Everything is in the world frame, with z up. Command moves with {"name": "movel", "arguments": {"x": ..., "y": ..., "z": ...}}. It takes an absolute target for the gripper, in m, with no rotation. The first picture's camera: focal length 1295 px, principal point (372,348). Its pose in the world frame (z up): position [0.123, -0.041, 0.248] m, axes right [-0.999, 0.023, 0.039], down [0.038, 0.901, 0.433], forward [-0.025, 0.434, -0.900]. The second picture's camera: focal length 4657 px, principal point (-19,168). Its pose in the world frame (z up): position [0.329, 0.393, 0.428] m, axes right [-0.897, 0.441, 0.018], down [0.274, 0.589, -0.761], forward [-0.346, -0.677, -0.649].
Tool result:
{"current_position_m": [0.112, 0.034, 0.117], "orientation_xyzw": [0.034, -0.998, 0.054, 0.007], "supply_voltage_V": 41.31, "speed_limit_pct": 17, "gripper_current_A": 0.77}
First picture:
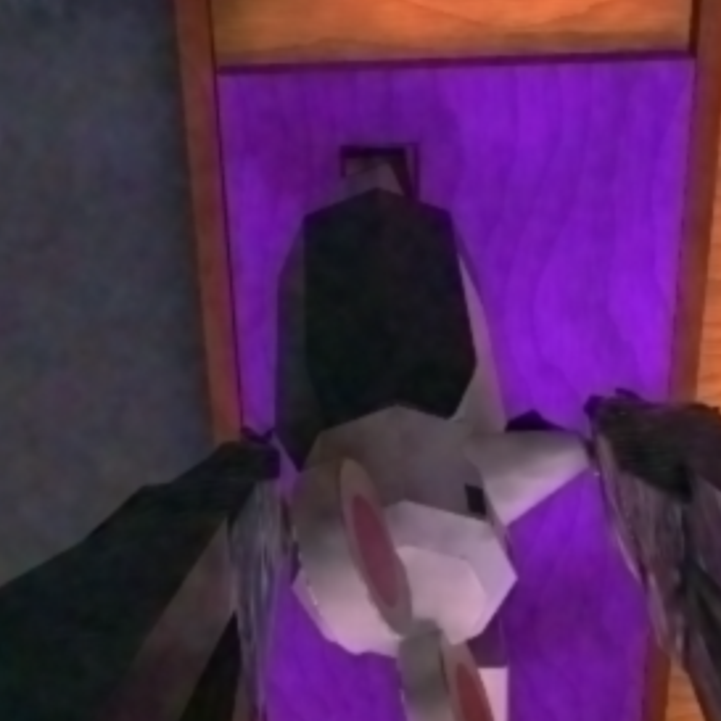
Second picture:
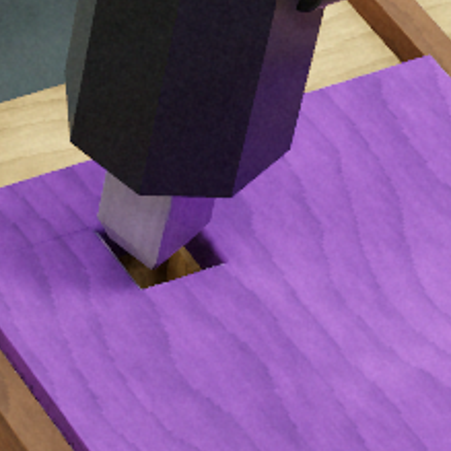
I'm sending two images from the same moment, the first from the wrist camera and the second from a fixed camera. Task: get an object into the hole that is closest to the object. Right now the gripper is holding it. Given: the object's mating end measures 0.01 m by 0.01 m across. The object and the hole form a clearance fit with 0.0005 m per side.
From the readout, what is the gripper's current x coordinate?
0.112 m
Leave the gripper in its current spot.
{"name": "movel", "arguments": {"x": 0.112, "y": 0.034, "z": 0.117}}
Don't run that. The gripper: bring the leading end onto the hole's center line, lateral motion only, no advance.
{"name": "movel", "arguments": {"x": 0.110, "y": 0.034, "z": 0.117}}
